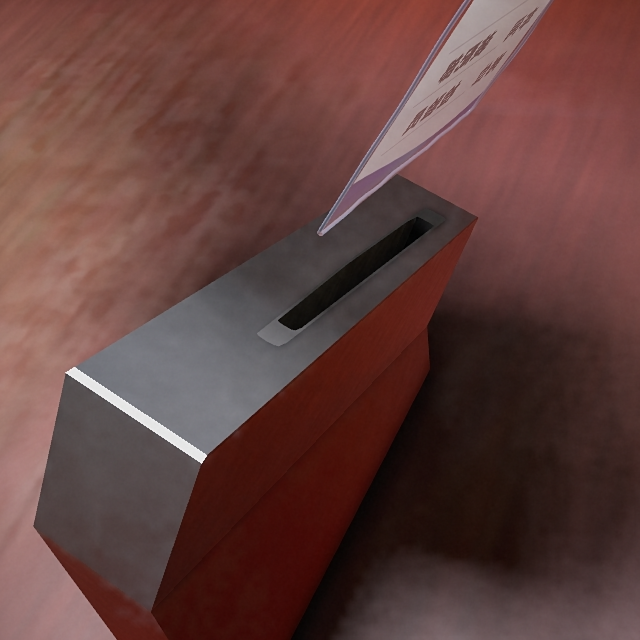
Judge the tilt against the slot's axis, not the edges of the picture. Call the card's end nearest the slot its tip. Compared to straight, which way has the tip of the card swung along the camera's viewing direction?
Away from the camera
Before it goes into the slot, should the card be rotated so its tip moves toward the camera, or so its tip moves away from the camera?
It should be rotated so its tip moves toward the camera.
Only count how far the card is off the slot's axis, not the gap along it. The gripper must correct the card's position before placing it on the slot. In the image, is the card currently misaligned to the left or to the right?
To the left
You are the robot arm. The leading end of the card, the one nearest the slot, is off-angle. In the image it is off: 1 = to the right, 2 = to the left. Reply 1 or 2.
2
